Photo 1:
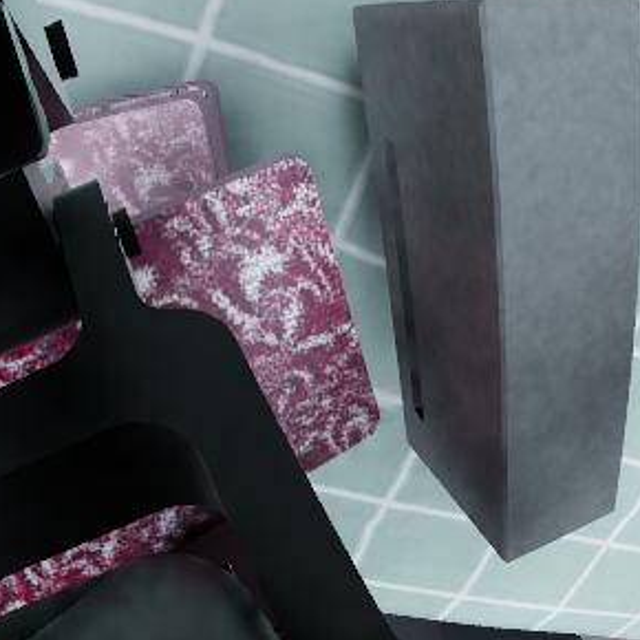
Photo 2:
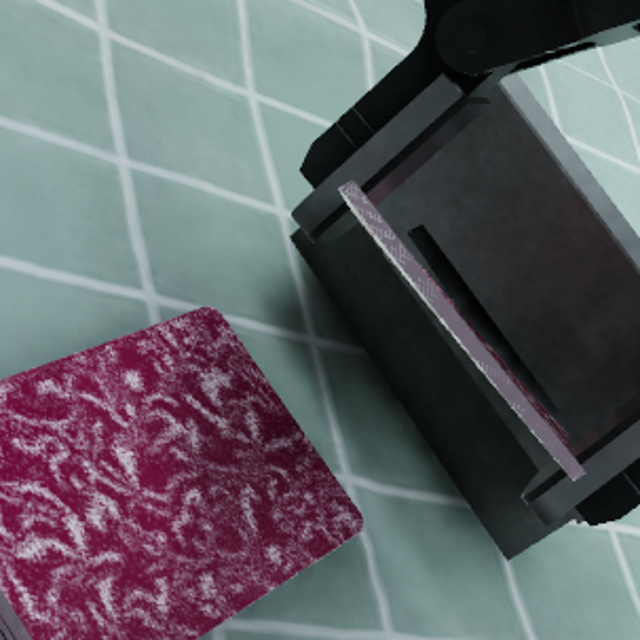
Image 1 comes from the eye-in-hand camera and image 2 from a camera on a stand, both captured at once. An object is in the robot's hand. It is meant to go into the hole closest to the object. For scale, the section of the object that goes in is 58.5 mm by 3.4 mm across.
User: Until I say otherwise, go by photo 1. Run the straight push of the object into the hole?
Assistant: No. Swing the object's rear end 11 degrees toward the top of the picture and 12 degrees away from the viewer, pivoting on its leading end. Turn it 4 degrees clockwise, as seen from its rear end. Move the object 2 mm toward the bottom of the picture and 1 mm away from the viewer. Then guide it straight in.

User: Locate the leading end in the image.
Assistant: [345, 297]

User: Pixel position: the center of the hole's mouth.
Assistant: [405, 290]

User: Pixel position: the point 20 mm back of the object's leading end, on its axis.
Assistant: [254, 347]

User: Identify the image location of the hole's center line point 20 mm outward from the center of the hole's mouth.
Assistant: [307, 320]

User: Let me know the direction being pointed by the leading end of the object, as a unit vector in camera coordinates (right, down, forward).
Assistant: [0.78, -0.46, 0.42]

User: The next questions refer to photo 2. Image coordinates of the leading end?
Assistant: [472, 333]

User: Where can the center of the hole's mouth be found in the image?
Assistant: [492, 338]

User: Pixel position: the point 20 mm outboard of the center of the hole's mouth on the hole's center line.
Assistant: [466, 346]

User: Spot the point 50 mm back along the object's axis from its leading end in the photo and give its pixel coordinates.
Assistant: [466, 331]

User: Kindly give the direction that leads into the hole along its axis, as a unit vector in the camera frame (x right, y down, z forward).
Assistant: [0.32, -0.11, 0.94]

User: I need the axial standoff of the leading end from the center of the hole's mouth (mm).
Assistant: 12 mm

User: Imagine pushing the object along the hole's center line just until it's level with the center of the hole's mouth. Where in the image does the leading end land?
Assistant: [487, 328]

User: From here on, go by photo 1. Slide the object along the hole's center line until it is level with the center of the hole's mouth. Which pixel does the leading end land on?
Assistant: [405, 280]

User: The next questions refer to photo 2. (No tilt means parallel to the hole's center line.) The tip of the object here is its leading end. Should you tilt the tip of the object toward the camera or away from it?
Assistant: toward

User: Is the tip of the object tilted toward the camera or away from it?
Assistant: away
